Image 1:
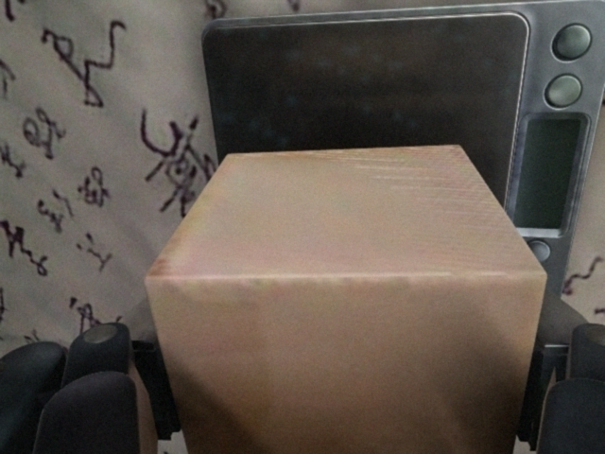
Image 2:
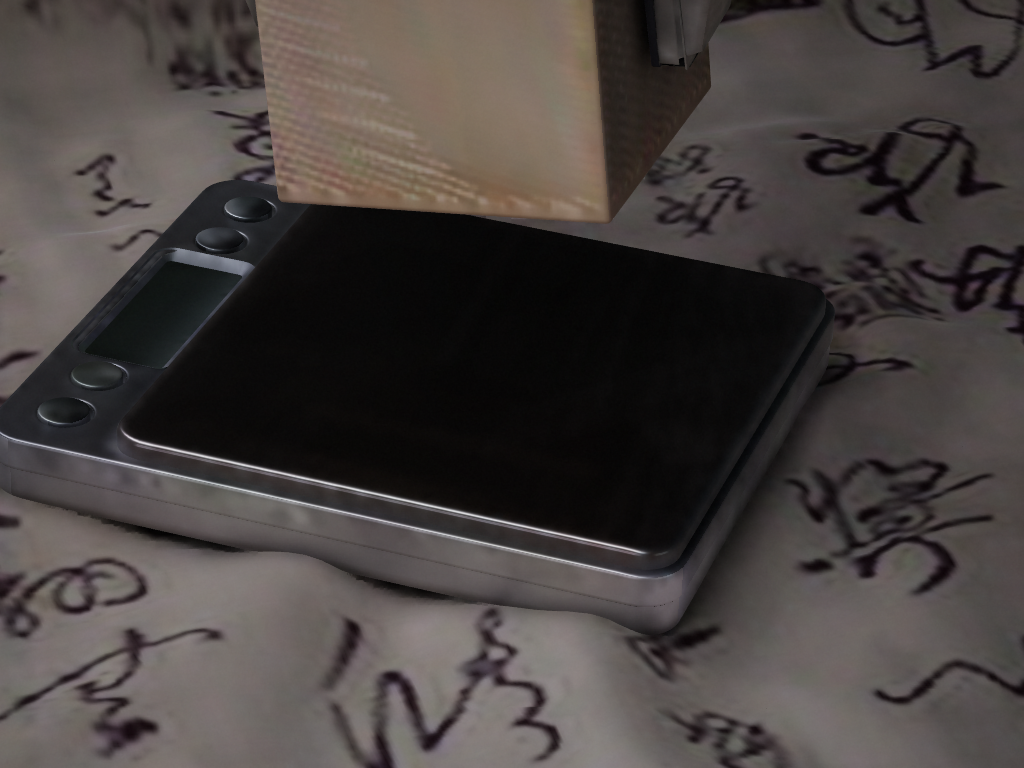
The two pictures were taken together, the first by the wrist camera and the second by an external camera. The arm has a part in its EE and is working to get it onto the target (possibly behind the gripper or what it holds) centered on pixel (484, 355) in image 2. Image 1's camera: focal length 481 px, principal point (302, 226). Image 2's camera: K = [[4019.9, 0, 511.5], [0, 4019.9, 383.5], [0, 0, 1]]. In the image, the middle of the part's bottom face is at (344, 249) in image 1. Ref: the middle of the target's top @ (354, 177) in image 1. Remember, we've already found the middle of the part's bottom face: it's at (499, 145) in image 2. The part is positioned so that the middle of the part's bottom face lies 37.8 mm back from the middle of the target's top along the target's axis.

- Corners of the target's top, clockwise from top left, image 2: (325, 181), (835, 285), (671, 558), (105, 431)

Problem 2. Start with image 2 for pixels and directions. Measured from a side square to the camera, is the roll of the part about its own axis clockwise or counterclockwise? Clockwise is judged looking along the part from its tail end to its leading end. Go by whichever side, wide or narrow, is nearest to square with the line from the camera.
Clockwise
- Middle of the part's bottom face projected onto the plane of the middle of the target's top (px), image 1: (359, 197)

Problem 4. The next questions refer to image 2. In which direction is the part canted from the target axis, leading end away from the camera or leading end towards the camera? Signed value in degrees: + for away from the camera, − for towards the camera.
-3

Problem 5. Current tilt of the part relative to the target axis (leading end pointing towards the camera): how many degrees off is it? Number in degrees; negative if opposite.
3
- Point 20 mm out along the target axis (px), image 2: (489, 255)

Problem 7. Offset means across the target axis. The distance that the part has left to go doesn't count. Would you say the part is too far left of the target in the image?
No

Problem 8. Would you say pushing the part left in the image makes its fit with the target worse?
No
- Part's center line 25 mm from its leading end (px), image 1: (343, 301)

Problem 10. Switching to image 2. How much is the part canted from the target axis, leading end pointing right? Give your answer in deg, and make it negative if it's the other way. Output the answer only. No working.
7

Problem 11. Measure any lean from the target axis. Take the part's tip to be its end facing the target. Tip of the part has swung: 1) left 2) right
2
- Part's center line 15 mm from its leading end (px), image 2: (492, 64)
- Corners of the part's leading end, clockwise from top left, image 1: (226, 152), (461, 143), (445, 331), (252, 331)
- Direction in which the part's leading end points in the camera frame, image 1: [0.08, -0.46, 0.88]

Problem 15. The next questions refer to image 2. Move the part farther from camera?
No
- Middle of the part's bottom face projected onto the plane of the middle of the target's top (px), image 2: (490, 335)
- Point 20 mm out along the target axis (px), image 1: (346, 200)

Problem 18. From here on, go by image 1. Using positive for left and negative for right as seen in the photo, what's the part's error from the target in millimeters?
-3.8 mm

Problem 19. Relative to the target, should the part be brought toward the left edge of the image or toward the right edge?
It should be brought toward the left edge.
